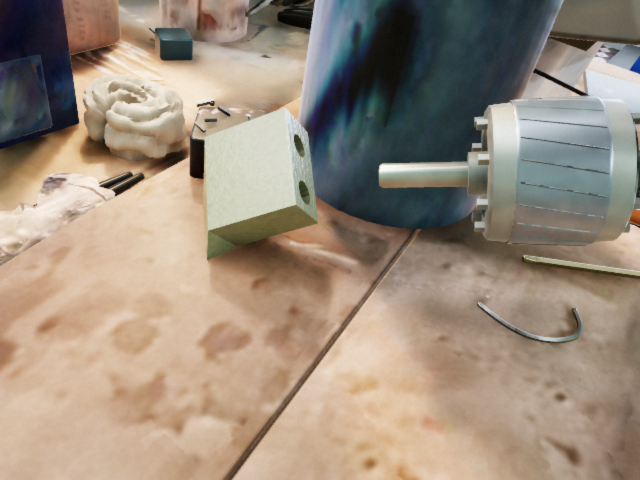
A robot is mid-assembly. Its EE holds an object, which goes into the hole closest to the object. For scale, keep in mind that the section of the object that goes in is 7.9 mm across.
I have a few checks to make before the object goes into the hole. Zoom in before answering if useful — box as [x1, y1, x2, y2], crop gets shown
[260, 50, 520, 310]
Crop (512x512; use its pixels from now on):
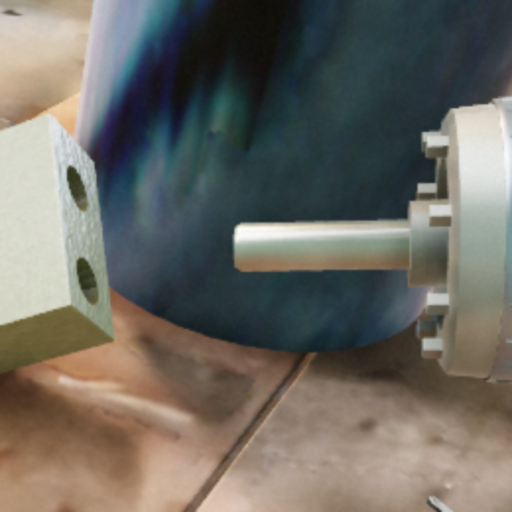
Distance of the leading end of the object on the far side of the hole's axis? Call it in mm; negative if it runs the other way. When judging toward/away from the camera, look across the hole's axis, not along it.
-3.8
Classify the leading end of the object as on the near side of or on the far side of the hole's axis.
near side
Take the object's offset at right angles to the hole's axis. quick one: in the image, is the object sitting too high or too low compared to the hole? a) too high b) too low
b
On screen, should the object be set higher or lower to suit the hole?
higher
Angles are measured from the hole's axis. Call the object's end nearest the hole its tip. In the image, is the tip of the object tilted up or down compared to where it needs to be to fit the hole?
up
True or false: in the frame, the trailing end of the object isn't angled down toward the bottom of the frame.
False
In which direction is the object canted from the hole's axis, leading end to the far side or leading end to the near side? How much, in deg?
near side, 5°
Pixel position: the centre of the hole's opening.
(87, 281)
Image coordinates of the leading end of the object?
(235, 247)
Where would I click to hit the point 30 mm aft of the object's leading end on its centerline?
(421, 244)
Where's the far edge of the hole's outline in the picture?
(95, 278)
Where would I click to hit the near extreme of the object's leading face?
(233, 249)
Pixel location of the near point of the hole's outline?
(79, 283)
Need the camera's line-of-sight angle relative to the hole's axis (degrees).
70°
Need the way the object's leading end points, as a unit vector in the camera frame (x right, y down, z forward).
[-0.98, -0.01, 0.22]
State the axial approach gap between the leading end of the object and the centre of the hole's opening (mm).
28.4 mm
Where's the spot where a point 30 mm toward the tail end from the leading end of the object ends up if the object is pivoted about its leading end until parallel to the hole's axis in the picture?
(415, 193)
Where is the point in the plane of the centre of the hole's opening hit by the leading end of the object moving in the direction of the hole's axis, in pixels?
(83, 293)
